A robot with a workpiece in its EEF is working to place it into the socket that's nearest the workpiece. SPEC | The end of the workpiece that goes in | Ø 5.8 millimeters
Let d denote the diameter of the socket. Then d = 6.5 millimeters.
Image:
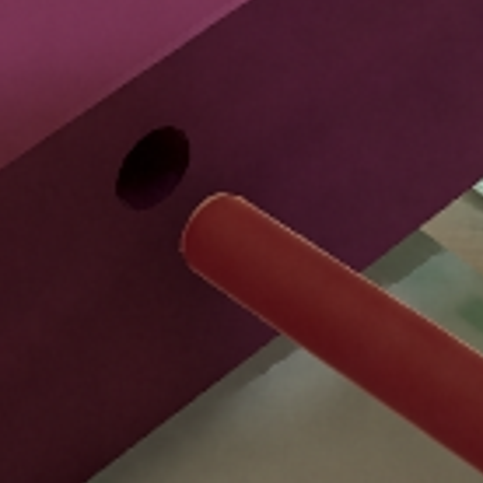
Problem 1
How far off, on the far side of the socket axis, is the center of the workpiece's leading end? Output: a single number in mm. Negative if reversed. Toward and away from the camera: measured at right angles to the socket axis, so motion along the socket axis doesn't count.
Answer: -3
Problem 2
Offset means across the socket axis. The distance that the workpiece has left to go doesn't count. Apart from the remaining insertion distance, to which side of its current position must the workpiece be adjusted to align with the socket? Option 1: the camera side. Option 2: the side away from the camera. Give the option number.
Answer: 2
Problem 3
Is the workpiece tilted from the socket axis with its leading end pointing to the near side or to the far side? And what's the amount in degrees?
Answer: Near side, 7°
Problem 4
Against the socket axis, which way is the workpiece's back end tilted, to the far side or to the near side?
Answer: Far side
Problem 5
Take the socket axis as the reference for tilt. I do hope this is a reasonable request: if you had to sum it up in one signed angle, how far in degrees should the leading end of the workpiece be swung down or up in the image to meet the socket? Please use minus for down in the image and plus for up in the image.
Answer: +4°
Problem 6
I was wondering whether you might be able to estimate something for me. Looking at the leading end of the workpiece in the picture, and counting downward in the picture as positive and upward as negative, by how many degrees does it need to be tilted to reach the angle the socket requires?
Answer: -4°
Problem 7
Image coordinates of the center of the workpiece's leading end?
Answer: x=205, y=226
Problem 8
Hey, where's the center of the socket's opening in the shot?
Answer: x=153, y=169
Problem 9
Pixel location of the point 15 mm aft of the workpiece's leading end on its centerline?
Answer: x=388, y=349
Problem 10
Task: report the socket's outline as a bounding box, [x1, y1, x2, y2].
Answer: [116, 127, 190, 210]
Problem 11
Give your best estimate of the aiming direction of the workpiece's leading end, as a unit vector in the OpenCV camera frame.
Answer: [-0.75, -0.56, 0.37]
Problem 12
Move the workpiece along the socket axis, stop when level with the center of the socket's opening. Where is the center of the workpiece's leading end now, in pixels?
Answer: x=124, y=161
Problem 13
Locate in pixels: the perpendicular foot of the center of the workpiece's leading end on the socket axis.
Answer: x=234, y=233
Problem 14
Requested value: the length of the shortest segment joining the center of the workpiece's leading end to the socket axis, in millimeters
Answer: 3 mm
